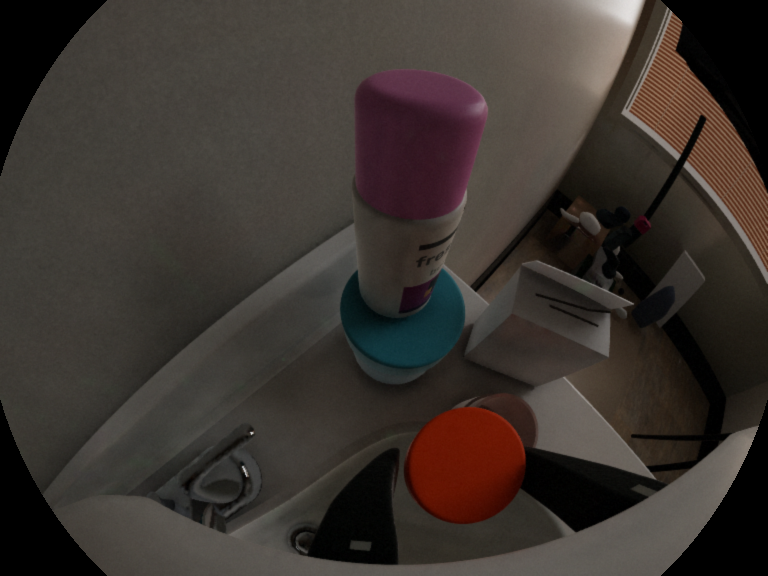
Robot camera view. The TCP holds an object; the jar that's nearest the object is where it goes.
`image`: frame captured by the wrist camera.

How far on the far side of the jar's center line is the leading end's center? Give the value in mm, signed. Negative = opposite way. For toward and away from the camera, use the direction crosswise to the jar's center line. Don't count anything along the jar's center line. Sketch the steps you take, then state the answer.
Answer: Leading end at (460, 466), jar at (502, 434)
Gap along the axis ≈ 18.6 mm
Pushed straight on, it lands at (450, 462)
Its miss has a component of 45.1 px closer to the camera
Scale that way ≈ 1.61 px/mm
Offset = 45.1 / 1.61 = 28.0 mm
Answer: -28.0
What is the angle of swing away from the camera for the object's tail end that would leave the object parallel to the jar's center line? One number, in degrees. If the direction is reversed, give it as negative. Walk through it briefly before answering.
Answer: Leading end at (460, 466)
10 mm back along its center line: (465, 465)
If it were straight, that would be at (466, 469)
The difference has a component of 1.8 px closer to the camera
At about 2.03 px/mm, that's 1.8 / 2.03 = 0.9 mm
Its tail end leans asin(0.9 / 10) = 5° that way, so its leading end points farther from the camera
Answer: 5
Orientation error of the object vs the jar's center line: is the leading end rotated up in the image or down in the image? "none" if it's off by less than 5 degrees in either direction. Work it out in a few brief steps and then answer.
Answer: Leading end at (460, 466)
10 mm back along its center line: (465, 465)
If it were straight, that would be at (466, 469)
The difference has a component of 3.6 px up in the image
At about 2.1 px/mm, that's 3.6 / 2.1 = 1.7 mm
Its tail end leans asin(1.7 / 10) = 10° that way, so its leading end points down in the image
Answer: down
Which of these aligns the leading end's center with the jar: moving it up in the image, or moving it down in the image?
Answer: up
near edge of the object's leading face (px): (405, 456)
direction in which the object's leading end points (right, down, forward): [0.00, 0.64, 0.77]
